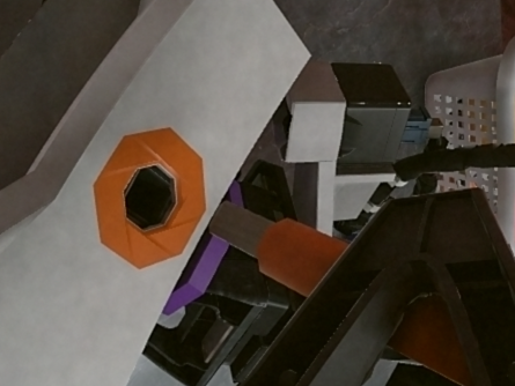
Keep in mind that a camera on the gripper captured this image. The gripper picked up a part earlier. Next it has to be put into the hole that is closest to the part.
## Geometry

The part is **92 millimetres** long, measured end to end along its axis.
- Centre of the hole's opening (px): (153, 198)
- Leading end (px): (222, 219)
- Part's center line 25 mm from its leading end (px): (290, 252)
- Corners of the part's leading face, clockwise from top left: (219, 200), (239, 211), (225, 238), (204, 227)
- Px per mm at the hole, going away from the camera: 3.3
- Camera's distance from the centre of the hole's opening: 15.1 cm
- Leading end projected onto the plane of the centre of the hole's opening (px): (176, 209)
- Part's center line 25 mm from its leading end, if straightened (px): (301, 236)
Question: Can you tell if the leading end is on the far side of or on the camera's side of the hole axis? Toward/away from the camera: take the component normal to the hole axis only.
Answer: Far side
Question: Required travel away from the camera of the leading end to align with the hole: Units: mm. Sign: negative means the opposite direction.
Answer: -8
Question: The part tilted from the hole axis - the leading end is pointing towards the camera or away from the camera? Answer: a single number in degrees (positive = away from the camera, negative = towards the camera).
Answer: 5
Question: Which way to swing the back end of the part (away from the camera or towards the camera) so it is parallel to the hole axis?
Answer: Away
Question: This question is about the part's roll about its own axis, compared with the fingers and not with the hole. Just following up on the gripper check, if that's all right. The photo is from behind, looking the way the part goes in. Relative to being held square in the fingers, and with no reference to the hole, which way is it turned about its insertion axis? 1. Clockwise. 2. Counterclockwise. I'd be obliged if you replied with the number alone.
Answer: 2
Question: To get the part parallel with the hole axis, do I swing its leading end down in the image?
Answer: Yes
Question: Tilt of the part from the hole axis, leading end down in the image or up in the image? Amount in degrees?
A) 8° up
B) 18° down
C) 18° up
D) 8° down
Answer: A
